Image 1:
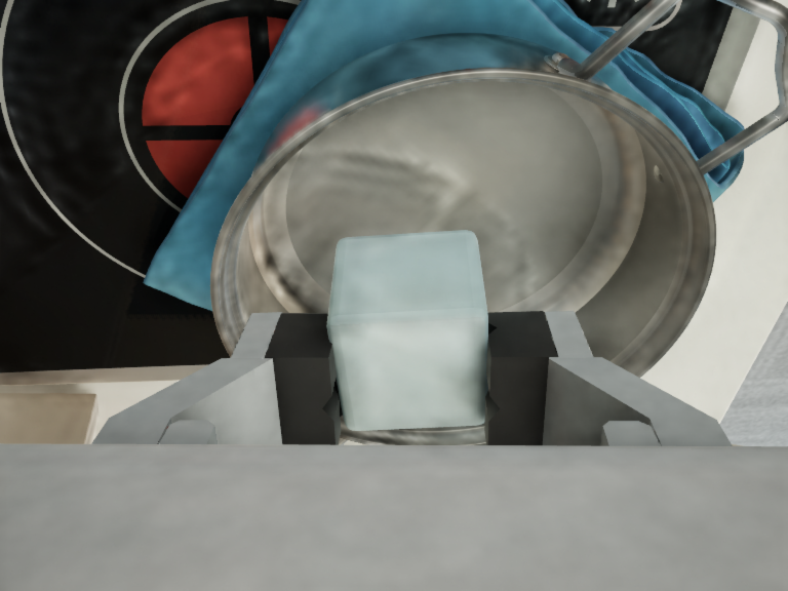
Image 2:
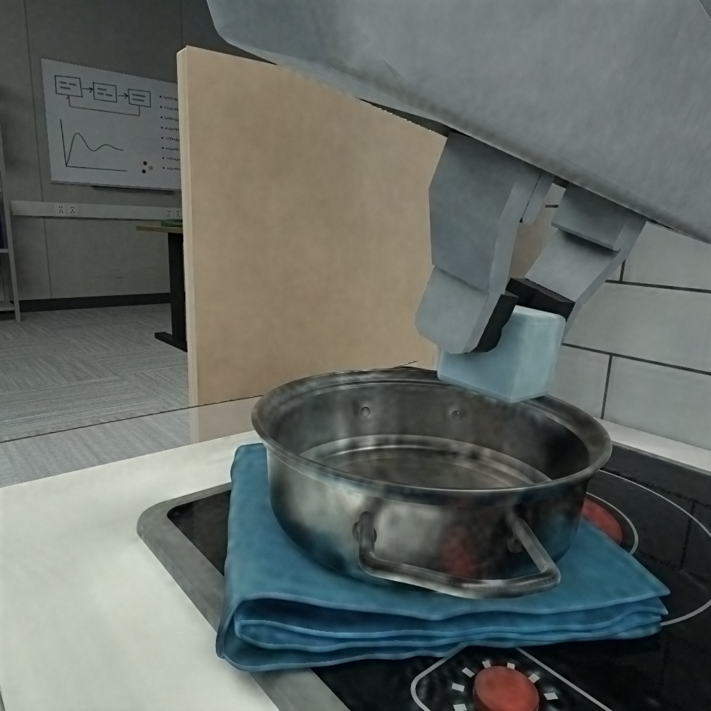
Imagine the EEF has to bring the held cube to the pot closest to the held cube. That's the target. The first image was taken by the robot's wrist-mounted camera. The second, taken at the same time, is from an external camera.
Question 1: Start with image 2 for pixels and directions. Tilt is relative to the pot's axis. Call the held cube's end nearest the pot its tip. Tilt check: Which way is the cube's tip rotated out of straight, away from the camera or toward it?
The tip is rotated 2° toward the camera.
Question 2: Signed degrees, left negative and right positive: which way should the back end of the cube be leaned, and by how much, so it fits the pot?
-7°
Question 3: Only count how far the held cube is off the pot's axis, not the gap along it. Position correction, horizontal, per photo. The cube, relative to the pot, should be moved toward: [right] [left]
Left
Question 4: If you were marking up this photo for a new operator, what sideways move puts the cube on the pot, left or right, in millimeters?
Left, 18.3 mm
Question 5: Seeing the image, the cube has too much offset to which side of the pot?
The right
